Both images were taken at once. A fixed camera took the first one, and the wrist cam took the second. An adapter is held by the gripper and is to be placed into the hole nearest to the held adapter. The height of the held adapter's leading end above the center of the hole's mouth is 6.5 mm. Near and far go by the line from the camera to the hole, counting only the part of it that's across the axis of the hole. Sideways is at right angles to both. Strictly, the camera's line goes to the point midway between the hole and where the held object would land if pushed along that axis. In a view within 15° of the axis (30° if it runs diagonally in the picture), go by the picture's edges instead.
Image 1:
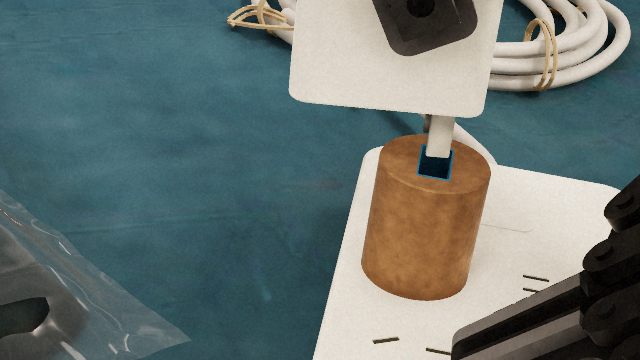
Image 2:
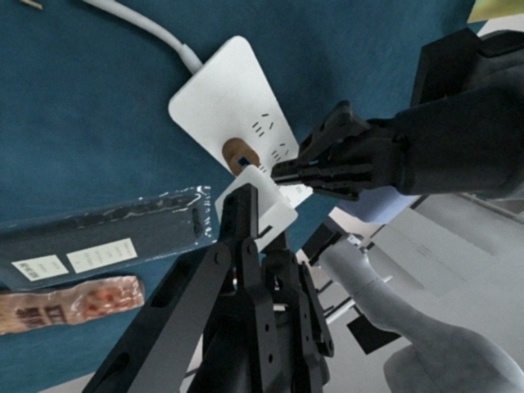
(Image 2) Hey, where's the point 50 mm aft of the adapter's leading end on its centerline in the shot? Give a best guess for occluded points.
(270,202)

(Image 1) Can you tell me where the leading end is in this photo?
(435,144)

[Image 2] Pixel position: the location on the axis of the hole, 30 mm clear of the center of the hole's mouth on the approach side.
(257,180)

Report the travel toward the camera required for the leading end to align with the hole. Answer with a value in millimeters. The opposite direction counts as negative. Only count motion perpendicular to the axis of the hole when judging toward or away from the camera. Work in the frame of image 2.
+2.4

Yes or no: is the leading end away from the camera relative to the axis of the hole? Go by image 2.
yes

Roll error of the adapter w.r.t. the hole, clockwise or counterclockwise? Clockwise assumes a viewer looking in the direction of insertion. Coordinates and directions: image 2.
counterclockwise

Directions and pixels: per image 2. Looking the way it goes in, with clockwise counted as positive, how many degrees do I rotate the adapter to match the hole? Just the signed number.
+8

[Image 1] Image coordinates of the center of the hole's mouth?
(435,162)

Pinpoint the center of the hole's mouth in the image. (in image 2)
(245,164)

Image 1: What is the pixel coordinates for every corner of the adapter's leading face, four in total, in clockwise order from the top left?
(422,130), (445,133), (448,159), (425,156)

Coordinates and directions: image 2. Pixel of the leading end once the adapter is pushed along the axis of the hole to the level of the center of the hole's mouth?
(246,167)

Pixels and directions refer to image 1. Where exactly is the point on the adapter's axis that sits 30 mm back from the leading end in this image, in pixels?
(452,43)

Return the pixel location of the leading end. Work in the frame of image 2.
(248,170)

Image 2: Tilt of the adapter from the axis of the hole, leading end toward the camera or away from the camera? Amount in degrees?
0°

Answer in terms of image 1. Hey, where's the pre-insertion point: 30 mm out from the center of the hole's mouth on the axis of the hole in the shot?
(455,63)

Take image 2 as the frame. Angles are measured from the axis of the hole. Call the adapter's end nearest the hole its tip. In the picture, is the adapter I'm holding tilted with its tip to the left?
No

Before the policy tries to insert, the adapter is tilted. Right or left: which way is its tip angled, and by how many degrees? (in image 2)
Right, 2 degrees

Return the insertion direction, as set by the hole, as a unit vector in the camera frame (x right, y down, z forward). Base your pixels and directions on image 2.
[-0.40, -0.58, 0.71]

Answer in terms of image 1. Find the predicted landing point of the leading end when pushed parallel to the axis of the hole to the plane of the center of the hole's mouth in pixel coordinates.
(431,165)

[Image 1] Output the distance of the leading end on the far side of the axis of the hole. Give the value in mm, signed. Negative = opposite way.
-2.3

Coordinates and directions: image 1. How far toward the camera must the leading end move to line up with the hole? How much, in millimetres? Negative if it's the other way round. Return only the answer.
-2.3
